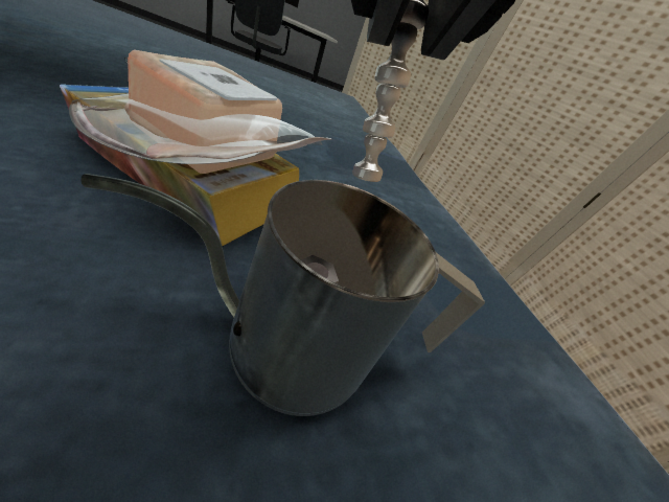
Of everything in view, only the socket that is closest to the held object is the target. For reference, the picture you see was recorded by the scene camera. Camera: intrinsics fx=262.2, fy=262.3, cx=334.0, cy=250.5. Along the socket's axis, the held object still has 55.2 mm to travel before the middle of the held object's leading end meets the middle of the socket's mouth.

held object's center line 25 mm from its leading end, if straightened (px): [396, 112]
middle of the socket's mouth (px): [317, 271]

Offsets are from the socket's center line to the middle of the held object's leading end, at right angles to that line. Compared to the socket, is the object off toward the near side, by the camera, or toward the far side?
Toward the far side, 1.5 mm.

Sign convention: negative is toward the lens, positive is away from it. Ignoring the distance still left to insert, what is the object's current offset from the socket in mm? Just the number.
1.5

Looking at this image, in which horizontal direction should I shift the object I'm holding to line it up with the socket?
To the left.

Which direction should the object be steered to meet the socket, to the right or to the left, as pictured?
It should be steered to the left.
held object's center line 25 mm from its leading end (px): [384, 107]

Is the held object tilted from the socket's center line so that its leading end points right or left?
right

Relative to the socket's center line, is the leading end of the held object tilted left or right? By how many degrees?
right, 10.2°
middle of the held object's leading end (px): [366, 178]
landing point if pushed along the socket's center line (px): [323, 271]

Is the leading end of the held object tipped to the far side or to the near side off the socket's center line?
near side

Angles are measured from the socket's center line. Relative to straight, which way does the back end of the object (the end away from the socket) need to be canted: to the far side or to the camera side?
Camera side
